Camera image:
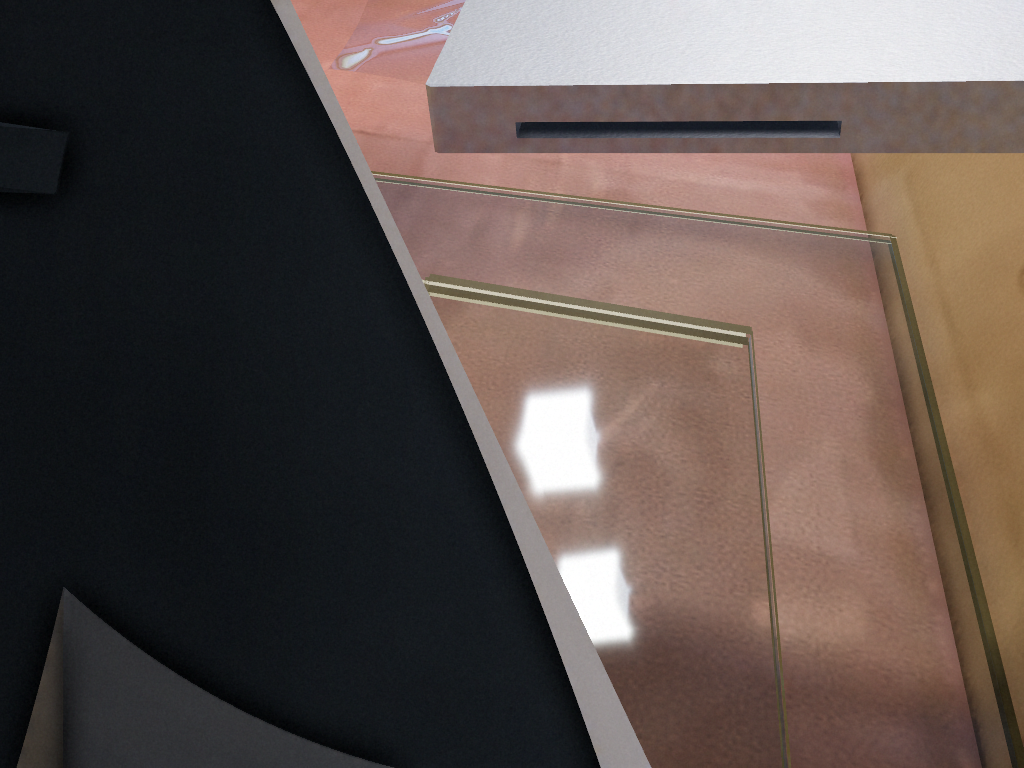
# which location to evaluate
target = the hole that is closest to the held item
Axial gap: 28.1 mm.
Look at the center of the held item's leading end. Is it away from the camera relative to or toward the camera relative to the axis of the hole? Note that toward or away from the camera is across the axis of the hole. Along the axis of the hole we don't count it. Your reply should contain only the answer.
Away

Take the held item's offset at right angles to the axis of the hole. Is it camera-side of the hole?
No.

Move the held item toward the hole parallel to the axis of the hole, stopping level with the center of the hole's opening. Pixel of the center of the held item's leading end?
(603, 207)

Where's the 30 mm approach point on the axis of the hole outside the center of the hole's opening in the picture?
(665, 228)

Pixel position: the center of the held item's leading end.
(587, 302)

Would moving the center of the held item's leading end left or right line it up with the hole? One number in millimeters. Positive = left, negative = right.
-10.0

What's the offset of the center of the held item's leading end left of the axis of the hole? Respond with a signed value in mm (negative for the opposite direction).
10.0

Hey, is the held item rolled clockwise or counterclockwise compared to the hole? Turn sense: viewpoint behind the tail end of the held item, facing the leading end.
Clockwise

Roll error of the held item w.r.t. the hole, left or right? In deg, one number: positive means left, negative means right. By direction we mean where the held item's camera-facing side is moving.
-10.4

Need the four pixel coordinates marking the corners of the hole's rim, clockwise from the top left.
(515, 122), (841, 120), (839, 137), (516, 138)
